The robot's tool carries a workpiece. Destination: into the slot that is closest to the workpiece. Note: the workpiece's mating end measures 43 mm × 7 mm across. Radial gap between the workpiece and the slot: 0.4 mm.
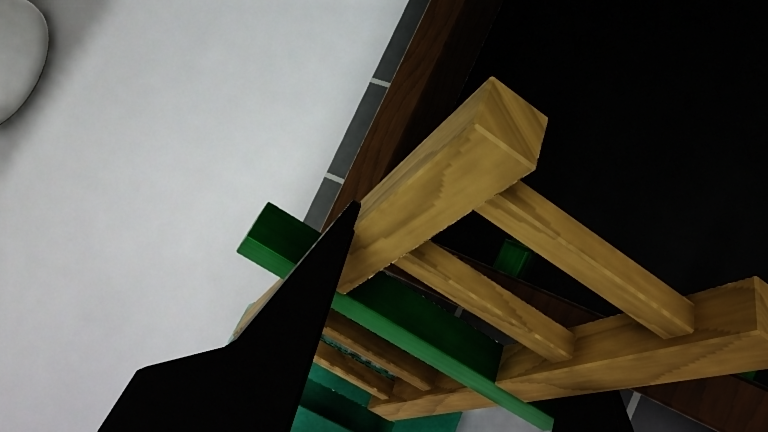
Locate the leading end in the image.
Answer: [320, 366]
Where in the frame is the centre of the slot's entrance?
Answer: [325, 402]
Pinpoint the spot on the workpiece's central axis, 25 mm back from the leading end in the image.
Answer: [366, 347]
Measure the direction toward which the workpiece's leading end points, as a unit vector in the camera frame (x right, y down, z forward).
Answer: [-0.46, 0.38, 0.80]
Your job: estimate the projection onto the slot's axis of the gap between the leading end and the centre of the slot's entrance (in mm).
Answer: 25
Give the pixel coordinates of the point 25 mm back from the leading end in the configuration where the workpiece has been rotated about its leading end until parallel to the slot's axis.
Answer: [351, 375]
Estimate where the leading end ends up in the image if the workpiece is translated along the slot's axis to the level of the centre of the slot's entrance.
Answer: [298, 360]
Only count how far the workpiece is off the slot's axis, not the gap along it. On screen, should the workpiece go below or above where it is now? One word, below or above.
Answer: below
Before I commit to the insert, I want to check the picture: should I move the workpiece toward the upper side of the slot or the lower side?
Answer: Move it toward the lower side in the picture.
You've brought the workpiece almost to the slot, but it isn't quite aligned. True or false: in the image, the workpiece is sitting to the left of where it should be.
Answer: True
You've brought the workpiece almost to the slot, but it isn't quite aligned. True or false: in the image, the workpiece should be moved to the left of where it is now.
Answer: False
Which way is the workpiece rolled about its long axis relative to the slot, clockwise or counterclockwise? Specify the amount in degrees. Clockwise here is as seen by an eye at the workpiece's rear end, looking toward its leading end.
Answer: 1 deg clockwise
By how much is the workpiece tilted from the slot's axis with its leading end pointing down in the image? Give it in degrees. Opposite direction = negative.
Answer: 12
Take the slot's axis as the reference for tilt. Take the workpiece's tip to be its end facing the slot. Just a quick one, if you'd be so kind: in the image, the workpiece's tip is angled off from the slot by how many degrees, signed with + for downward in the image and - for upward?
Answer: +12°
